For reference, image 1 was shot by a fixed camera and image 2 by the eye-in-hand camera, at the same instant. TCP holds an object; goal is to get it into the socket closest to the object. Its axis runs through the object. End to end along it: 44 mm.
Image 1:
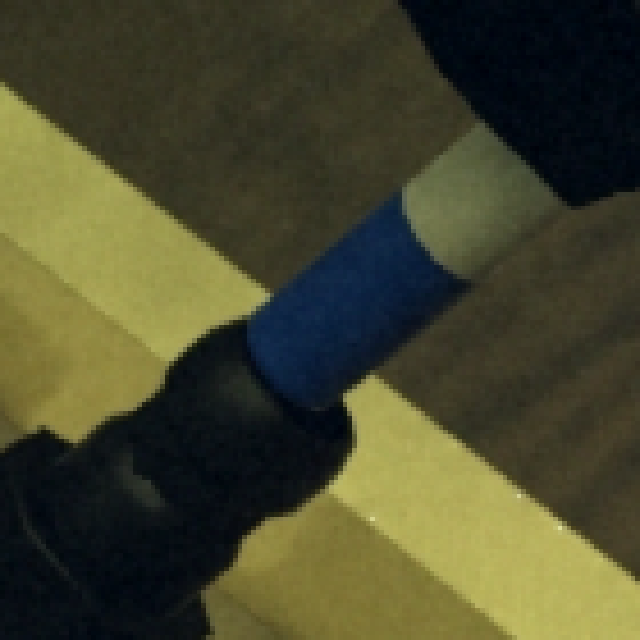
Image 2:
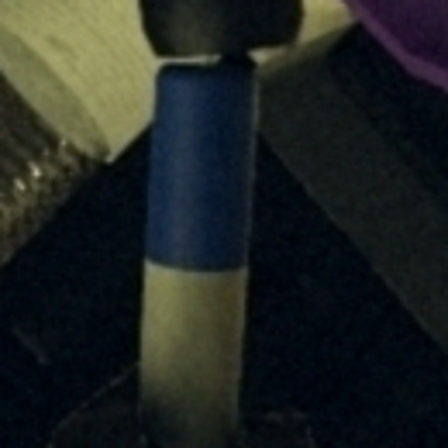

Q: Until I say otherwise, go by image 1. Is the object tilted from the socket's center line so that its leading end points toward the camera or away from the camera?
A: away
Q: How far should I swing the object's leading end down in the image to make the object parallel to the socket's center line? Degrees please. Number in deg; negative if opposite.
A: 1
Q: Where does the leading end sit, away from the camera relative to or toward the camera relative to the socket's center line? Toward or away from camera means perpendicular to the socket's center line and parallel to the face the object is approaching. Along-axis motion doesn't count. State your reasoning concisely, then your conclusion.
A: Image 1: leading end at (286,364), socket at (296,384)
Image 2: leading end at (207,65), socket at (226,48)
Let g be the gap along the axis, d the offset away from image 1's camera, and s the offset downward in image 1
s ≈ -1.6 mm
In image 1 it looks 0.4 mm out along the axis: 0.94 g + 0.35 d = 0.4
In image 2 it looks -1.8 mm across the axis (right is positive): 1.0 d - 0.06 s = -1.8
Solving: g = 1.1 mm, d = -1.9 mm
Answer: toward
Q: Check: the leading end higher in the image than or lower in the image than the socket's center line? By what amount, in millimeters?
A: higher, 1.6 mm
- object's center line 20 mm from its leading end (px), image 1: (478,206)
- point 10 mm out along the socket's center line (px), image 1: (397,299)
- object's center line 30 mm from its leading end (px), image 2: (187,401)
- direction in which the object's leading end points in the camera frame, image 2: [0.04, -0.95, -0.32]
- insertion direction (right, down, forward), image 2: [-0.13, -0.94, -0.30]
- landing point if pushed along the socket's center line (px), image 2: (205,52)
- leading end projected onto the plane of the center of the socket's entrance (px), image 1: (275,373)
